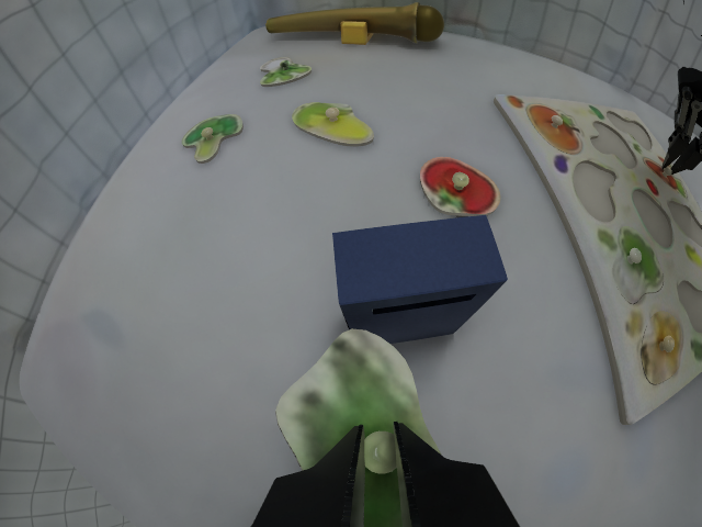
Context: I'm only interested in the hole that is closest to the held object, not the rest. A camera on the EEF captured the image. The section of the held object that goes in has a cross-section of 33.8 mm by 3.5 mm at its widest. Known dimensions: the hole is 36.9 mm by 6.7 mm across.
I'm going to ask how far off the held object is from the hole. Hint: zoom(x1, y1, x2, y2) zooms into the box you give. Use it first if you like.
zoom(190, 137, 580, 527)
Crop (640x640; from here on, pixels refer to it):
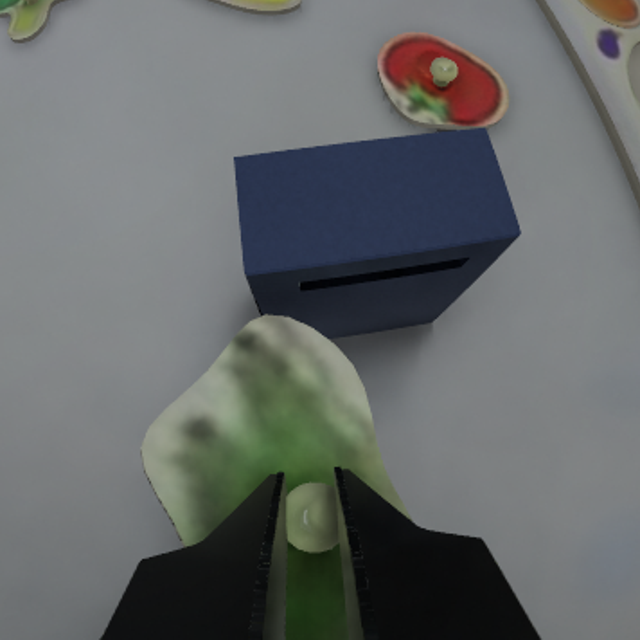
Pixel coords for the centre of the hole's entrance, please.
[385, 275]
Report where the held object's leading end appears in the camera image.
[274, 319]
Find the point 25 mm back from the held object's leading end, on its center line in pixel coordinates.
[287, 440]
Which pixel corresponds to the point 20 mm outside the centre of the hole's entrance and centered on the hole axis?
[402, 368]
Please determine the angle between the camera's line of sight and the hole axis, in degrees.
74
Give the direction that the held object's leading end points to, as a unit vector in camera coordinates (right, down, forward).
[-0.09, -0.78, 0.62]
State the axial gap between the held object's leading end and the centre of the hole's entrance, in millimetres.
6.5
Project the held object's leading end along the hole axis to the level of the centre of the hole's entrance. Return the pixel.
[270, 288]
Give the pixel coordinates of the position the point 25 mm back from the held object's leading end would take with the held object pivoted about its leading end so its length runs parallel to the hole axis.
[288, 443]
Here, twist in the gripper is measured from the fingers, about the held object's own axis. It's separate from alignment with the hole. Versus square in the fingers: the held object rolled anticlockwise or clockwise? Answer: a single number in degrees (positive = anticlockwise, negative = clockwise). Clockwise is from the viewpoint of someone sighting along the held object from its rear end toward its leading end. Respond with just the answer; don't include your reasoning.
-24
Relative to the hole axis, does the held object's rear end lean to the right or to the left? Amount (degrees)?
1° right
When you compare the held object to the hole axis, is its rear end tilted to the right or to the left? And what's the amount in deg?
1° right
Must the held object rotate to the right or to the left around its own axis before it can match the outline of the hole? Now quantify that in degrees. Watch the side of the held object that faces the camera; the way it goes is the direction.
24° left
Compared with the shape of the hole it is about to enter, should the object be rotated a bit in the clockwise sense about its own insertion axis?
No
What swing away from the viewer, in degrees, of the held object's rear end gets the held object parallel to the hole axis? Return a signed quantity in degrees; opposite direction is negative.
12
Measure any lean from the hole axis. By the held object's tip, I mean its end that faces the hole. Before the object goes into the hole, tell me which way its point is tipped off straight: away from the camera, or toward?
Away
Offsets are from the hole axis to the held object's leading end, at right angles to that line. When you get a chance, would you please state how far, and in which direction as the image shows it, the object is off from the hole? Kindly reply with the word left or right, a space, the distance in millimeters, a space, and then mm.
left 24.0 mm
